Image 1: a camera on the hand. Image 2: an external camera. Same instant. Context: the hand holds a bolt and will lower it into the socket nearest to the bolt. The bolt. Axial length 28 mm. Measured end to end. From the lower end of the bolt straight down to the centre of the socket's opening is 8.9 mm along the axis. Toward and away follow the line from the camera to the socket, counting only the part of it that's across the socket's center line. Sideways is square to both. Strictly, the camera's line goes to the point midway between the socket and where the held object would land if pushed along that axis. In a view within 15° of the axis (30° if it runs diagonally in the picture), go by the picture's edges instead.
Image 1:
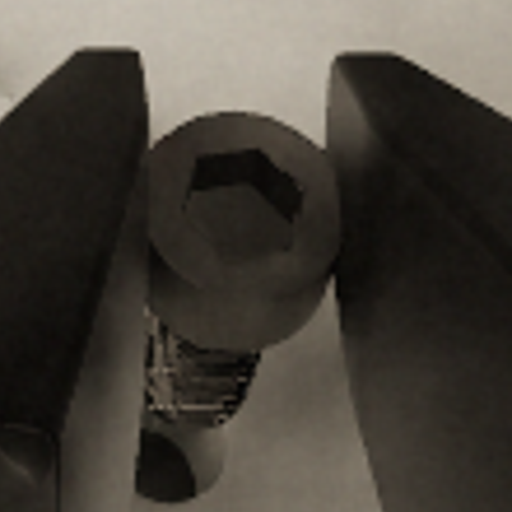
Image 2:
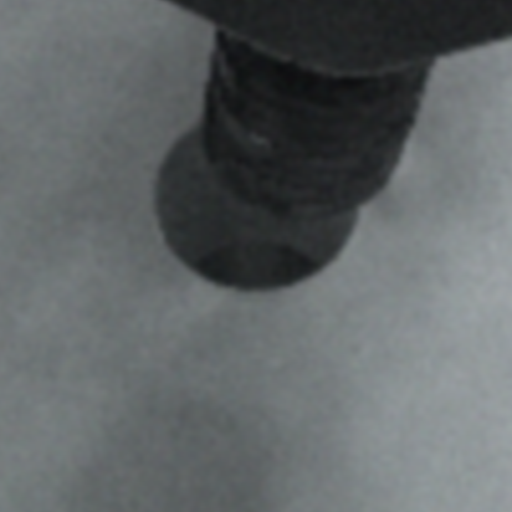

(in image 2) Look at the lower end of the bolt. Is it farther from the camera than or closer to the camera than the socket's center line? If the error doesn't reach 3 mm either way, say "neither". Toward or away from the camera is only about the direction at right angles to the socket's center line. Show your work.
Image 2: lower end at [302, 135], socket at [257, 197]
Image 1: lower end at [191, 375], socket at [167, 440]
Let g be the gap along the axis, d the offset away from image 2's camera, and s the offset to the right in image 2
s ≈ 1.8 mm
In image 2 it looks 2.6 mm out along the axis: 0.46 g + 0.89 d - 0.02 s = 2.6
In image 1 it looks 4.8 mm out along the axis: 0.3 g - 0.85 d + 0.43 s = 4.8
Solving: g = 8.9 mm, d = -1.6 mm
=> neither
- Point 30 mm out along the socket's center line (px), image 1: [242, 313]
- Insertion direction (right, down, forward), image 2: [-0.21, 0.48, 0.85]
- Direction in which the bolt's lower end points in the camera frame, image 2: [-0.29, 0.48, 0.83]
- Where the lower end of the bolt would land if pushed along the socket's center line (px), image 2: [296, 230]
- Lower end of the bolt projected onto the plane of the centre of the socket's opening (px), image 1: [172, 409]
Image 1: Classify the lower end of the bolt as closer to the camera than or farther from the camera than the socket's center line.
Farther
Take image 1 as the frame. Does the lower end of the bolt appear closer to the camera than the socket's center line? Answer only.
No
